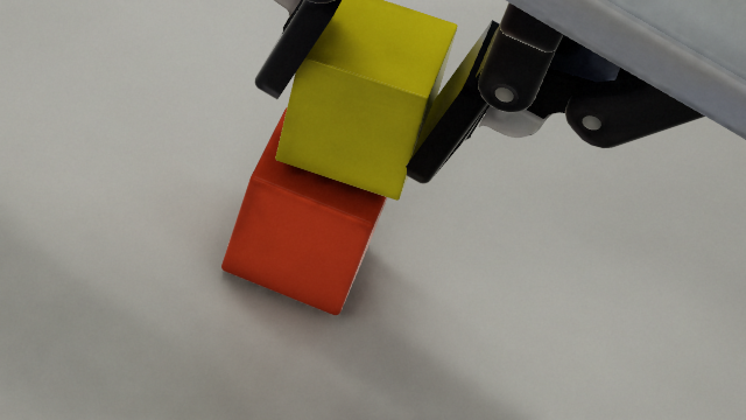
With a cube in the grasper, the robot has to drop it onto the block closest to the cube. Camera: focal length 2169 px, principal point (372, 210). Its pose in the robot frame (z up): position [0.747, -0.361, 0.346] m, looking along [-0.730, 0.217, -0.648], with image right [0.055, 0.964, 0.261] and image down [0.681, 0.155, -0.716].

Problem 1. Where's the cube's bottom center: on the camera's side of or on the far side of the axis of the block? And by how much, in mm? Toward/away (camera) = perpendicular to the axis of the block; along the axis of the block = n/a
Far side, 5.1 mm

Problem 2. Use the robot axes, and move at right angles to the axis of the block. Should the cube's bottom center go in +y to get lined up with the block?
No

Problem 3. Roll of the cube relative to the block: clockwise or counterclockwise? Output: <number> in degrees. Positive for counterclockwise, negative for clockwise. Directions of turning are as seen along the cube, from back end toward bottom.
0

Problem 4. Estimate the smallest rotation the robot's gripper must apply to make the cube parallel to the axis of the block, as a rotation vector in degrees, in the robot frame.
[-3, 1, 0]

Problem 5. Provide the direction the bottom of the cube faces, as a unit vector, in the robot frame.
[0.02, 0.05, -1.00]

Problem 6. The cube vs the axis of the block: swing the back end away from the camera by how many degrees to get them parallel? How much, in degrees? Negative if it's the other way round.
-1

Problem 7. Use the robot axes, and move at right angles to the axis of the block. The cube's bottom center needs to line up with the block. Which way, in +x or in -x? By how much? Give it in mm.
+x, 4.0 mm

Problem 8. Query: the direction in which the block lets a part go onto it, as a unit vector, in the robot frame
[0.00, 0.00, -1.00]

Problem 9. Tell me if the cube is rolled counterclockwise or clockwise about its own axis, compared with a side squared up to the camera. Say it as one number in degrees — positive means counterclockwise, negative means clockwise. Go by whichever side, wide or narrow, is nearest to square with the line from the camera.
-6

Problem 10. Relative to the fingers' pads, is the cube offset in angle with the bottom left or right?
Right

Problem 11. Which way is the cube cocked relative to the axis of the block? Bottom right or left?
Right

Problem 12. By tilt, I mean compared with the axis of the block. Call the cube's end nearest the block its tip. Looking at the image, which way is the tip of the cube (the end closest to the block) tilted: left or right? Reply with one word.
right

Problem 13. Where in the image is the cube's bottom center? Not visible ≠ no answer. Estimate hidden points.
(353, 142)

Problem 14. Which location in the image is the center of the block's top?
(329, 162)

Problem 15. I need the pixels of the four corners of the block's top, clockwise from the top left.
(287, 102), (406, 149), (374, 225), (249, 176)

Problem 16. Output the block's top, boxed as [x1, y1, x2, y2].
[249, 102, 406, 225]

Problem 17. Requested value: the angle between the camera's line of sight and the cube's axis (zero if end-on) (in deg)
52°

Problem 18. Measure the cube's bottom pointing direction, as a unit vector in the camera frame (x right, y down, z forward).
[-0.21, 0.74, 0.64]

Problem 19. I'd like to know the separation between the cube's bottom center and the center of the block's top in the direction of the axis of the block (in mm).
3.6 mm

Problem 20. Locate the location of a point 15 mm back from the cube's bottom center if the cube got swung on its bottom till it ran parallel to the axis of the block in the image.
(370, 93)
